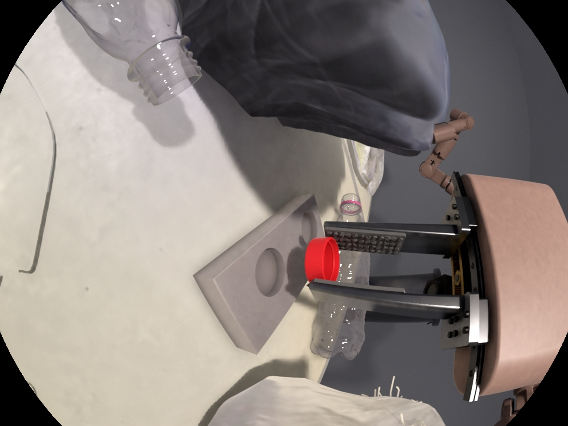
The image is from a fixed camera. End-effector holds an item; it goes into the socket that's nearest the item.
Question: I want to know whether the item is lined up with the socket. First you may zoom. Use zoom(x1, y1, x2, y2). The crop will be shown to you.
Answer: zoom(220, 190, 360, 330)
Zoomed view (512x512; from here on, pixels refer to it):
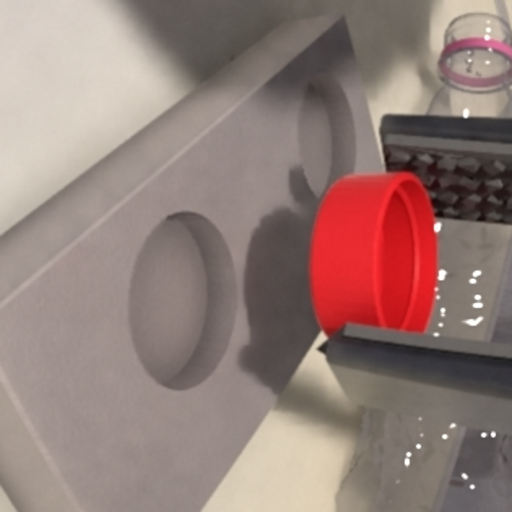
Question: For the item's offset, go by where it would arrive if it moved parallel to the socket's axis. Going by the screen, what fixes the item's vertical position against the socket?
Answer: Bring it lower
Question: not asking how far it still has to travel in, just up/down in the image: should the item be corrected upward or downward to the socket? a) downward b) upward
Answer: a
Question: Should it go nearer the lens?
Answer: Yes
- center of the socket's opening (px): (187, 301)
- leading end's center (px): (347, 262)
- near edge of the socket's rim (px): (128, 300)
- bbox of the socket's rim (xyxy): [128, 211, 237, 389]
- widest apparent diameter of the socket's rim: 179 px
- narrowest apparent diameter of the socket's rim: 108 px
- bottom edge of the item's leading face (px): (343, 350)
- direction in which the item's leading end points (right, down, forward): [-0.84, 0.09, 0.54]
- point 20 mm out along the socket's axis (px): (290, 306)
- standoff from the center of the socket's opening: 23 mm
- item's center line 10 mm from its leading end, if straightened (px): (401, 262)
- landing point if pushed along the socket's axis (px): (233, 261)
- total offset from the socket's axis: 16 mm
